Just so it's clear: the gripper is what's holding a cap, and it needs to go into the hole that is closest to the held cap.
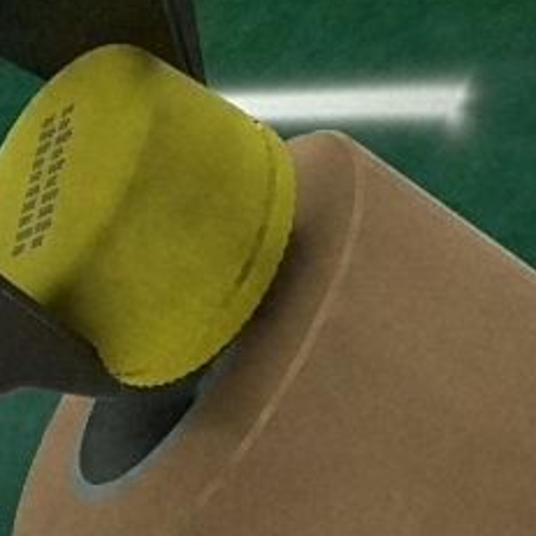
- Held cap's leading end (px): [184, 252]
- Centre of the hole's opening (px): [160, 362]
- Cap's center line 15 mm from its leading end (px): [79, 195]
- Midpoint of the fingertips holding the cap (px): [111, 251]
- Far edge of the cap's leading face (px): [118, 220]
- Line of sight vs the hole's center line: 72°
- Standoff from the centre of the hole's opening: 8 mm
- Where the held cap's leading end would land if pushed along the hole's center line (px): [238, 288]
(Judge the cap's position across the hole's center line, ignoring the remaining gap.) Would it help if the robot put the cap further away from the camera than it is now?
Yes
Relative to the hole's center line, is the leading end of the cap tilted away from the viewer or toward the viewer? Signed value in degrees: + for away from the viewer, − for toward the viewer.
18
